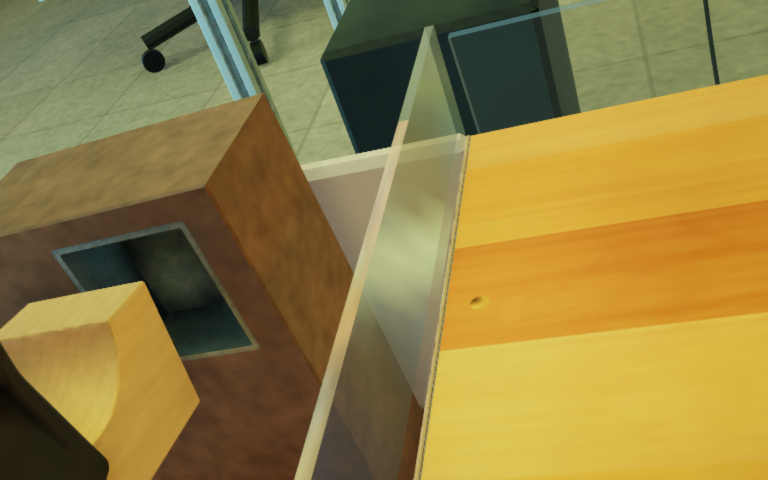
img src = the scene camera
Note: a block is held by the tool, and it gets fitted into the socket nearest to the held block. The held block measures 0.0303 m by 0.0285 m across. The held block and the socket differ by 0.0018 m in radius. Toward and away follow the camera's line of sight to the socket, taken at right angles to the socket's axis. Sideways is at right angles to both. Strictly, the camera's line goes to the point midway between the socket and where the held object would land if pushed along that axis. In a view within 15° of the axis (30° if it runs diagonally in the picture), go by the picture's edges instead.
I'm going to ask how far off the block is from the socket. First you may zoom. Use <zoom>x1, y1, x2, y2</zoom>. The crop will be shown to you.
<zoom>0, 110, 370, 480</zoom>
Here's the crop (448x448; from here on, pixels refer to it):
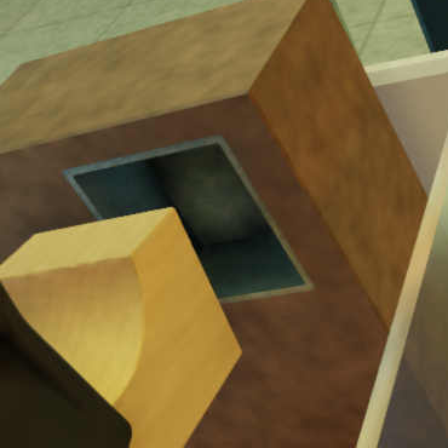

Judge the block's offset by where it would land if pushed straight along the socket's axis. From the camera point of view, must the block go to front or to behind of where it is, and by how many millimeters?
To front, 4 mm

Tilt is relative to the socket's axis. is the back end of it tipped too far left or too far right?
left

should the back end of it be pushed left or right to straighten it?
right

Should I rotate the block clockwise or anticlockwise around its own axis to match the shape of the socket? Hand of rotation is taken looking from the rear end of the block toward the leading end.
Anticlockwise

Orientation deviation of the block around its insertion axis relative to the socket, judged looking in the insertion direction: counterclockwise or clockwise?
clockwise

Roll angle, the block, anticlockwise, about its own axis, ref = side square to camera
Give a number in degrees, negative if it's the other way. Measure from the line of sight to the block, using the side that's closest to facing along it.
-33

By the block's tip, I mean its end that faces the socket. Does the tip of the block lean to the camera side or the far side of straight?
It leans to the far side, by 9°.

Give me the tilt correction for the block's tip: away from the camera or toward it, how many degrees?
Toward the camera, 9°
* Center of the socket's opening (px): [190, 231]
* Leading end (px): [140, 293]
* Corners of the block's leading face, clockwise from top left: [34, 232], [174, 204], [244, 352], [109, 372]
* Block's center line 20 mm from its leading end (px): [80, 364]
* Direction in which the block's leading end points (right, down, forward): [0.19, -0.45, 0.88]
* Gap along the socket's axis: 15 mm
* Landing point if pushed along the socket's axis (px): [174, 237]
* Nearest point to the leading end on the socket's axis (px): [157, 287]
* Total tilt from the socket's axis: 11°
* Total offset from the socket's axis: 4 mm
